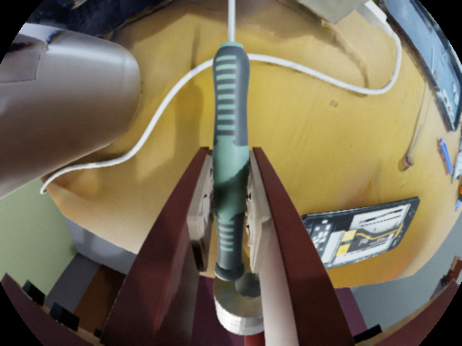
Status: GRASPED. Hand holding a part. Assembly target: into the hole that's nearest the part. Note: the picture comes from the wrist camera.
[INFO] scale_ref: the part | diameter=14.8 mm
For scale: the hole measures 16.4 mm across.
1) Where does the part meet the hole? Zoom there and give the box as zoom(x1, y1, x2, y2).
zoom(160, 170, 330, 340)
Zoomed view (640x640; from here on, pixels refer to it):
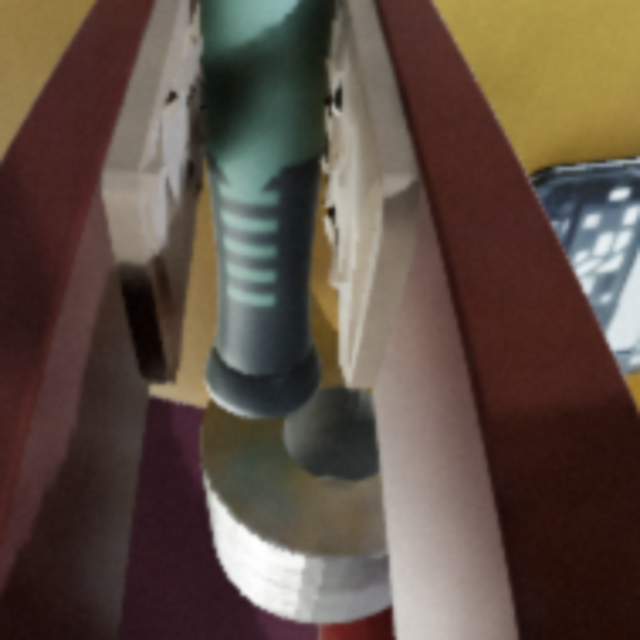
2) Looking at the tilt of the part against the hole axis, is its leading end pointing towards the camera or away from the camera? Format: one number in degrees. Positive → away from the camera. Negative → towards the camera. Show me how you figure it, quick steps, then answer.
If it were straight, the part would be seen about 34° from end-on
It's seen about 43° from end-on
Its tail end leans 43 - 34 = 9° away from the camera, so its leading end points towards the camera
Final answer: -9
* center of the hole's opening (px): [343, 432]
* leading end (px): [263, 387]
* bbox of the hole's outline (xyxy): [284, 386, 401, 482]
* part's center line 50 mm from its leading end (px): [266, 10]
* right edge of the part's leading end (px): [315, 391]
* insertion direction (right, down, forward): [0.00, 0.92, 0.39]
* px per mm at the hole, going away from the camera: 5.9
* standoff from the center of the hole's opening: 9.4 mm
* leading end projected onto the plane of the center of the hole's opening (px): [263, 423]
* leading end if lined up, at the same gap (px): [349, 396]
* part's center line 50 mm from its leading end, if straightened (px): [263, 40]
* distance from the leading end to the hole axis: 11.1 mm
